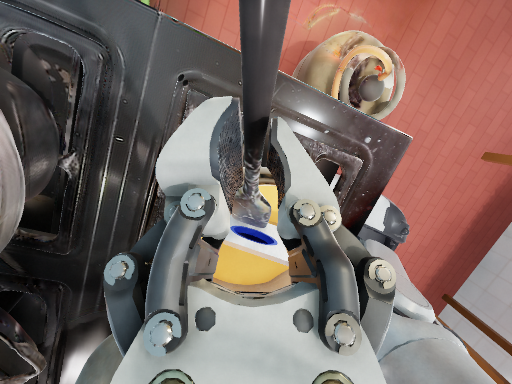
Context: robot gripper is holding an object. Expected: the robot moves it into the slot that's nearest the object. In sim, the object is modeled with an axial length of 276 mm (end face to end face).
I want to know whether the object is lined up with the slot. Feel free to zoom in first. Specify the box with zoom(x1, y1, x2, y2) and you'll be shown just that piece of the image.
zoom(170, 100, 340, 270)
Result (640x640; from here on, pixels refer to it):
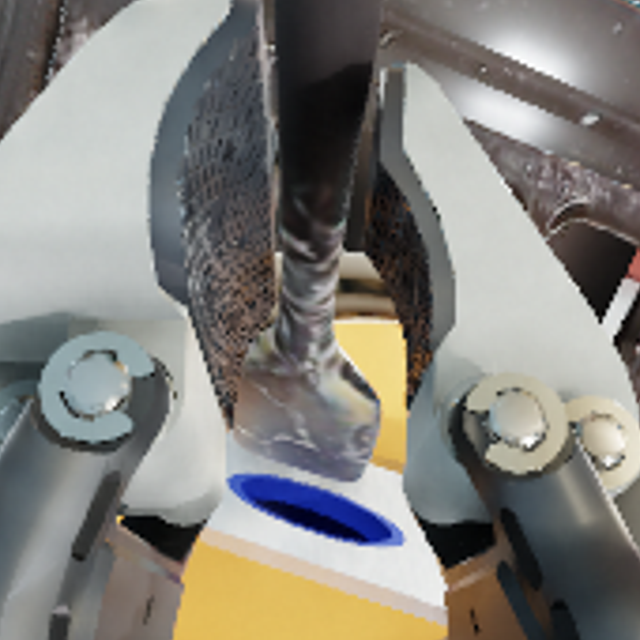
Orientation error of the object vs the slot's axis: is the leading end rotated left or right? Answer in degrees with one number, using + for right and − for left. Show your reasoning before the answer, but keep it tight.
Leading end at (295, 468)
50 mm back along its center line: (301, 387)
If it were straight, that would be at (308, 424)
The difference has a component of 7.2 px left
At about 4.45 px/mm, that's 7.2 / 4.45 = 1.6 mm
Its tail end leans asin(1.6 / 50) = 2° that way, so its leading end points right
Final answer: 2
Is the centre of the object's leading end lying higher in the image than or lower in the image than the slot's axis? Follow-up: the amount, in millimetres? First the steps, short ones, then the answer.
Leading end at (295, 468), slot at (316, 510)
Gap along the axis ≈ 1.8 mm
Pushed straight in, it lands at (295, 469)
Its miss has a component of 40.1 px up in the image
Scale that way ≈ 3.57 px/mm
Offset = 40.1 / 3.57 = 11.2 mm
Final answer: 11.2 mm higher
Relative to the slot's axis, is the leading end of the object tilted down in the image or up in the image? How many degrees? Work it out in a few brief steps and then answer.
Leading end at (295, 468)
50 mm back along its center line: (301, 387)
If it were straight, that would be at (308, 424)
The difference has a component of 38.2 px up in the image
At about 4.3 px/mm, that's 38.2 / 4.3 = 8.9 mm
Its tail end leans asin(8.9 / 50) = 10° that way, so its leading end points down in the image
Final answer: 10° down
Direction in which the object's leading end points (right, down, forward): [-0.06, 0.50, 0.86]
